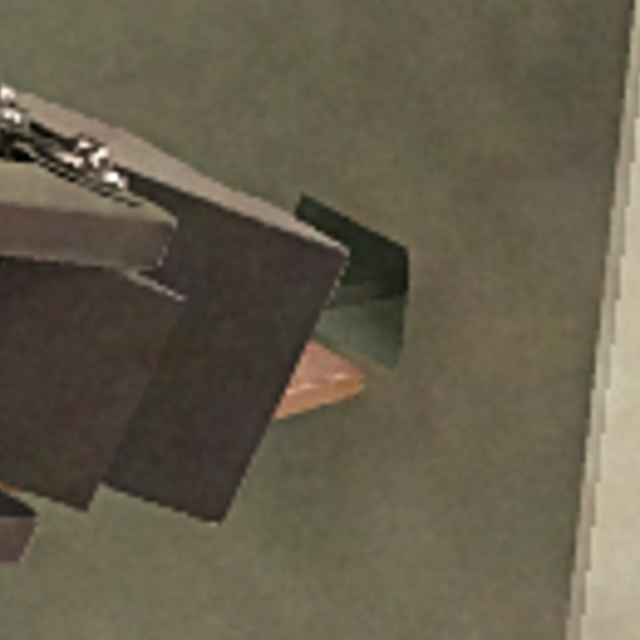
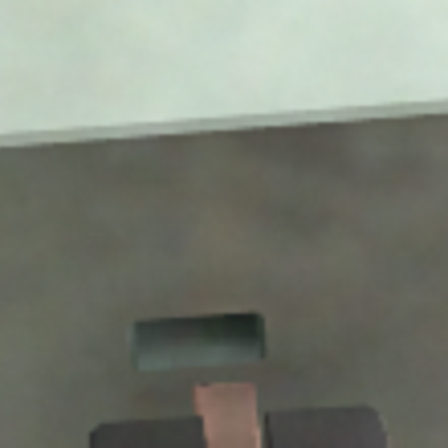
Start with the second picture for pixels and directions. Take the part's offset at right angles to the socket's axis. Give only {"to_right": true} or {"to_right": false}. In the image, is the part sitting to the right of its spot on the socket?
{"to_right": true}
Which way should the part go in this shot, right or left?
It should go left.
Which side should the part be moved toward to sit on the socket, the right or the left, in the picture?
left
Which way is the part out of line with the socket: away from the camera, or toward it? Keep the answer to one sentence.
It is out of line away from the camera.
